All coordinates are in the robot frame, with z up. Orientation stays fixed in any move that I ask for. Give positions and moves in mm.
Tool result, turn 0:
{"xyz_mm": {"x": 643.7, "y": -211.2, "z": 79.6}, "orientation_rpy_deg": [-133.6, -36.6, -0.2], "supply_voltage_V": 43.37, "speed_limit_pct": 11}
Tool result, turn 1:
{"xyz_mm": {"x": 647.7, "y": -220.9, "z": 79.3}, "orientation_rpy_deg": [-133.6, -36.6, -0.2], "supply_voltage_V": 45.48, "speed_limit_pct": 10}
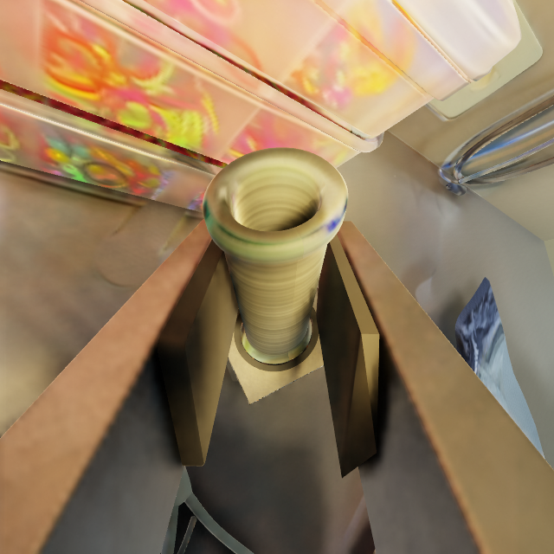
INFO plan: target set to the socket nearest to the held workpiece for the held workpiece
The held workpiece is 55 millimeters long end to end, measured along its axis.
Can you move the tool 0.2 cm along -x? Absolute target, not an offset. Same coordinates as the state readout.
{"x": 645.7, "y": -220.9, "z": 79.3}

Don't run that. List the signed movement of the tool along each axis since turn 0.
{"x": 4.0, "y": -9.7, "z": -0.3}

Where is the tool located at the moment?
{"x": 647.7, "y": -220.9, "z": 79.3}
